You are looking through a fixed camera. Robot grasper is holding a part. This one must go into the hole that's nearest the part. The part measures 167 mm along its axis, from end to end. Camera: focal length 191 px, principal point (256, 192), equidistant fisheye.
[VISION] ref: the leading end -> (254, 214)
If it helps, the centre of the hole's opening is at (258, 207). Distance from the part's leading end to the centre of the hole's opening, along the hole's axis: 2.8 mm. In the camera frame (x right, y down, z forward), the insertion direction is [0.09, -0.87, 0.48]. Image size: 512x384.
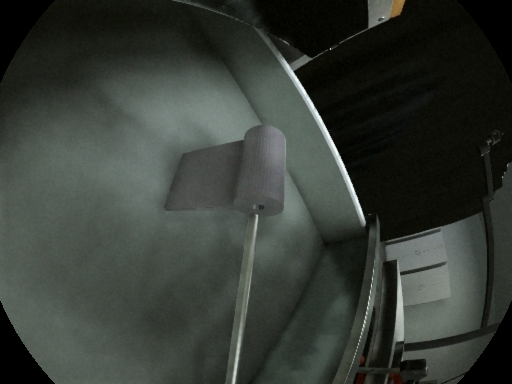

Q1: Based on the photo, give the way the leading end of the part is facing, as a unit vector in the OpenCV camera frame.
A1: [0.12, -0.87, 0.48]

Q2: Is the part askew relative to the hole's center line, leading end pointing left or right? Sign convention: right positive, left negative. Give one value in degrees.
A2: +1

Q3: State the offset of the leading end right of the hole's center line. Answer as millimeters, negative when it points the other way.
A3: -1

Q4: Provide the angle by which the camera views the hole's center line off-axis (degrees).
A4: 66°

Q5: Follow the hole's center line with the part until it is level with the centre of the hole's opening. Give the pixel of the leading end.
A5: (255, 208)

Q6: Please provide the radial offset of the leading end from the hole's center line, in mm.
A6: 2 mm

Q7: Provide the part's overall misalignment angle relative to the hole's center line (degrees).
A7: 1°
